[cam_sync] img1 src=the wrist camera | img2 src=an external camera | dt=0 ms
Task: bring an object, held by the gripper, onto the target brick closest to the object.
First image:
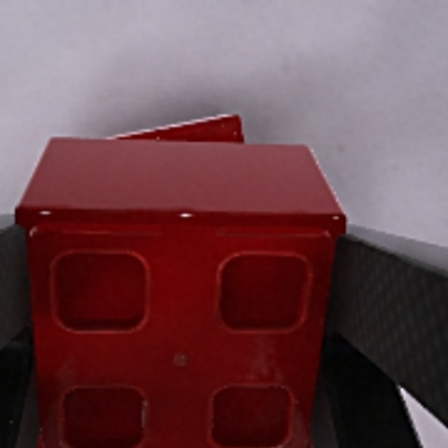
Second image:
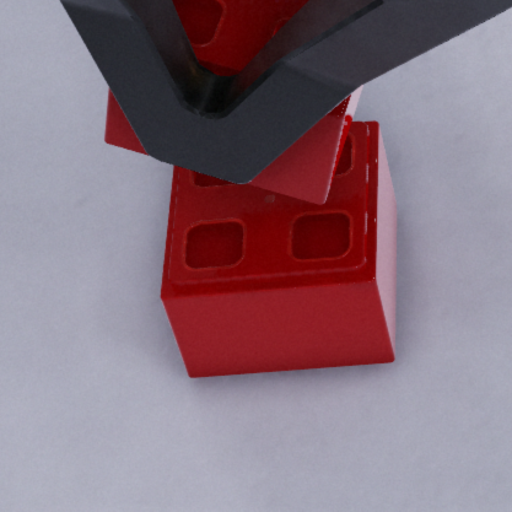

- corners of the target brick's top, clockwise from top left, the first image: [51, 158], [234, 123], [267, 297], [92, 335]
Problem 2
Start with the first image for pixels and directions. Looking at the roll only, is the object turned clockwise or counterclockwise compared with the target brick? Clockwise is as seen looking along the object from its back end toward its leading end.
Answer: clockwise
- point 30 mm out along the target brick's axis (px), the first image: [163, 274]
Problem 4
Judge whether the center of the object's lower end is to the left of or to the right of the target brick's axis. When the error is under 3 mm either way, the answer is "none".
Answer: none
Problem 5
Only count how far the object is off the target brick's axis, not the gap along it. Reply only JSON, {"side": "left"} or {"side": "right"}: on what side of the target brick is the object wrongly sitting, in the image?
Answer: {"side": "right"}
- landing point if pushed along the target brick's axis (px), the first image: [174, 229]
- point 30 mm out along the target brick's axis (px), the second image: [228, 53]
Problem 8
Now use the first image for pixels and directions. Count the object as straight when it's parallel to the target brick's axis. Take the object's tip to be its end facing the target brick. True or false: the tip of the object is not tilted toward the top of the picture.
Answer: False
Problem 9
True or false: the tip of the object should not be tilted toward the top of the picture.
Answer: True
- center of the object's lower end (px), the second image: [244, 90]
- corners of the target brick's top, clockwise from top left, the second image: [180, 135], [368, 117], [365, 266], [165, 283]
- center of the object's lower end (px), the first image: [178, 255]
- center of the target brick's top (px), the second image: [269, 198]
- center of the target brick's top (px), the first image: [163, 230]
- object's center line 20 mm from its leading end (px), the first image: [180, 353]
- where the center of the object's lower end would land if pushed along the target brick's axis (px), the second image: [271, 188]
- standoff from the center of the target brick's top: 21 mm
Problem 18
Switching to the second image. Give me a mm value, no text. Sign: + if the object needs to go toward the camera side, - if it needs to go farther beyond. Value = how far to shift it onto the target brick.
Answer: 2
